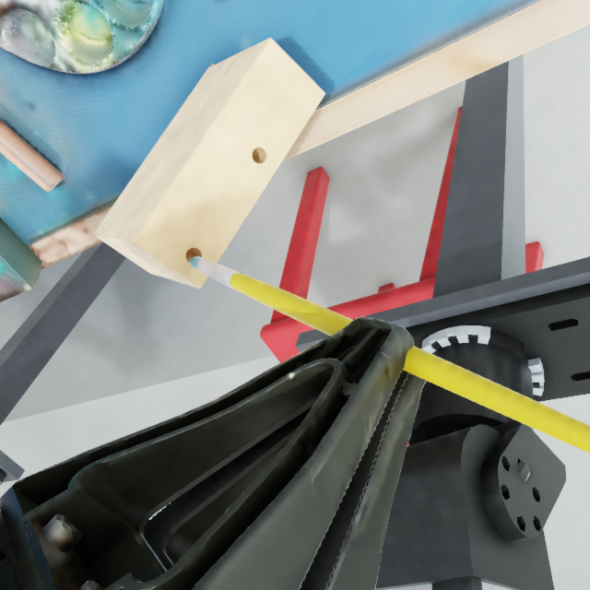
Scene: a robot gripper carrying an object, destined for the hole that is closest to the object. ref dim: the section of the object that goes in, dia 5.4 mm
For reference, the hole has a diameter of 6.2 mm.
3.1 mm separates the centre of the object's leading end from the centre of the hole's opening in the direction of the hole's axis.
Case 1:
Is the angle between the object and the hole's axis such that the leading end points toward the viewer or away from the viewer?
Away
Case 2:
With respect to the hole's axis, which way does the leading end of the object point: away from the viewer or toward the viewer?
Away
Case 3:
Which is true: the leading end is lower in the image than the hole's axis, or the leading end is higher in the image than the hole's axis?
Lower
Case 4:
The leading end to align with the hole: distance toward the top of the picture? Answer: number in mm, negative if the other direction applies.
1.7
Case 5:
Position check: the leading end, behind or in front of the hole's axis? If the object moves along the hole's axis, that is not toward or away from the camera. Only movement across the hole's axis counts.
In front
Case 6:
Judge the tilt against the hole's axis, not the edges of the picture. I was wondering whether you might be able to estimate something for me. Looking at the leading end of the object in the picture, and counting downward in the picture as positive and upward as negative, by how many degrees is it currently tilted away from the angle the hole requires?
-4°
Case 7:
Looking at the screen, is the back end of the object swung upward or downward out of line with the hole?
downward
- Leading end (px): [191, 260]
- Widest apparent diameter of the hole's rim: 17 px
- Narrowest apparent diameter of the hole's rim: 16 px
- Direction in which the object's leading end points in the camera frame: [-0.46, -0.19, 0.87]
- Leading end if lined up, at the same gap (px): [196, 256]
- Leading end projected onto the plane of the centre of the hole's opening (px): [188, 259]
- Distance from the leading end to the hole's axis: 2.5 mm
